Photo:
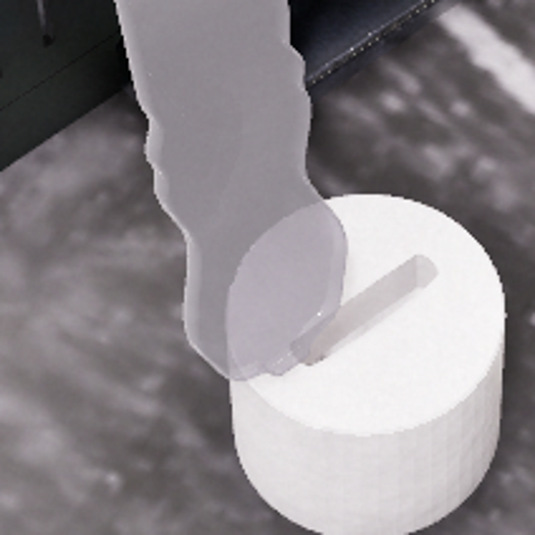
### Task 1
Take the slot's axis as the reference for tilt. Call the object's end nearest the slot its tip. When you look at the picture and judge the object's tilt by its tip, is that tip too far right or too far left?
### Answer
The tip is too far right.
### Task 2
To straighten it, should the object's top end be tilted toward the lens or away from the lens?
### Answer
Toward the lens, 10 degrees.
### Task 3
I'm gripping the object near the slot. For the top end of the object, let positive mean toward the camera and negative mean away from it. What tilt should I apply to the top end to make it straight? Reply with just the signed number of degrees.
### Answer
10
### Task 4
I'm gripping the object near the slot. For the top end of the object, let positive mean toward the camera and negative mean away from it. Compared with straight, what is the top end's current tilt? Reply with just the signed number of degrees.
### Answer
-10
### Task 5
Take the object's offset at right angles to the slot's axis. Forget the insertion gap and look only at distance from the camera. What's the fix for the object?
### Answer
Move it away from the camera.
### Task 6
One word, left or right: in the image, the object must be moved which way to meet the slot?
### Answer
right
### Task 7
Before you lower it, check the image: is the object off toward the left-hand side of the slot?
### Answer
Yes
